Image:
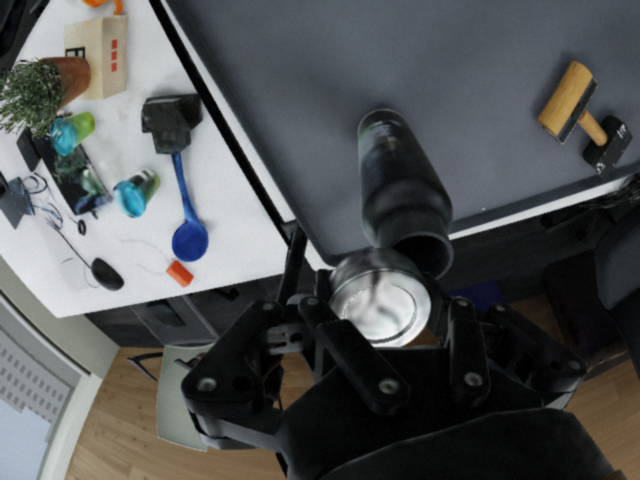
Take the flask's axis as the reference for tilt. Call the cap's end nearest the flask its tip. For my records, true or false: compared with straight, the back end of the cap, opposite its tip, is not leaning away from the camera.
True
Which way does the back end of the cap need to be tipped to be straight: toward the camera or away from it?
The back end needs to be tipped away from the camera.
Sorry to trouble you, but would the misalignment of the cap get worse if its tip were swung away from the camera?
Yes
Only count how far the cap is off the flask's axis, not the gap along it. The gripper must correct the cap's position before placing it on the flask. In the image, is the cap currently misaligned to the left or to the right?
To the left
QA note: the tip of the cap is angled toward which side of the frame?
Left
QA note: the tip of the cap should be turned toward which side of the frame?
Right
